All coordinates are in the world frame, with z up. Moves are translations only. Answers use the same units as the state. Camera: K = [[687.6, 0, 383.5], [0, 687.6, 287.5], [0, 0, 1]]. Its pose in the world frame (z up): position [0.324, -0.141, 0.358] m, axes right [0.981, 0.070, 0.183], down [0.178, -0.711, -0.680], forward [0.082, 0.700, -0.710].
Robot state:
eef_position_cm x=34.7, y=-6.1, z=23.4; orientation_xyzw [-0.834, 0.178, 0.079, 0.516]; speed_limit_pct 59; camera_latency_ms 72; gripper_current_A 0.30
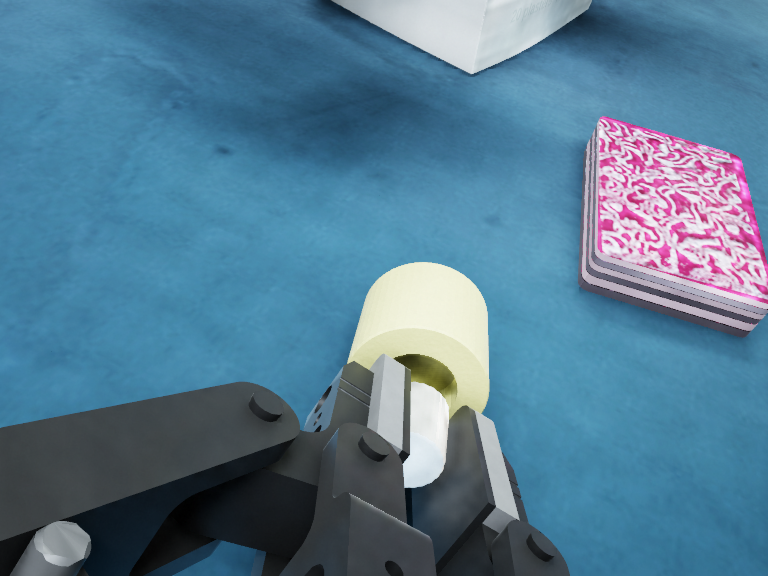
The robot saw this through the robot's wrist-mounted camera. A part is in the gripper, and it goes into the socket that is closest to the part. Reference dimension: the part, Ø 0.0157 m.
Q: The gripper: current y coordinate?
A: -6.1 cm
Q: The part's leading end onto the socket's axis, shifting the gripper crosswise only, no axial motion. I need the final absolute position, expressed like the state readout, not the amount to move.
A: x=34.7, y=-6.0, z=23.7
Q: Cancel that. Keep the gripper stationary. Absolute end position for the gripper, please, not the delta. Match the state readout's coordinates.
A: x=34.7, y=-6.1, z=23.4
